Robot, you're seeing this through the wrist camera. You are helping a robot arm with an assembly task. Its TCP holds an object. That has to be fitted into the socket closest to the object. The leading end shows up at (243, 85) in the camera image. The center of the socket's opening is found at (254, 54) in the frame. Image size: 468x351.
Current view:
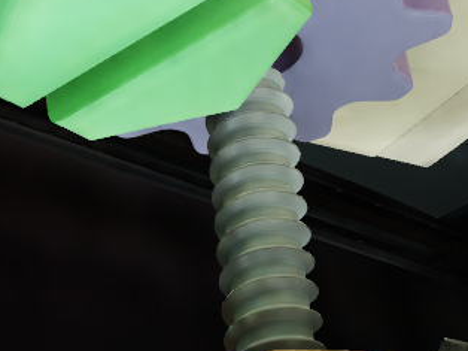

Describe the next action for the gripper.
Swing the object's tail end 5° away from the camera, pivoting on its leading end. Shift the object 2 mm right. Then slide it straight in.

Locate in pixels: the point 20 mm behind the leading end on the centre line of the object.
(257, 211)

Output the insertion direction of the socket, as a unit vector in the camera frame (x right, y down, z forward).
[-0.10, -0.88, 0.47]

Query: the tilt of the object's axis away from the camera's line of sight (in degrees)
52

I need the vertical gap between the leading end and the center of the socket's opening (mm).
5

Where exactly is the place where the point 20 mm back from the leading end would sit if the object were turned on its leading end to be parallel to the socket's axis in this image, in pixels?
(262, 217)

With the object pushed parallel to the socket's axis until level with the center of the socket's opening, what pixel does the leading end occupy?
(239, 55)
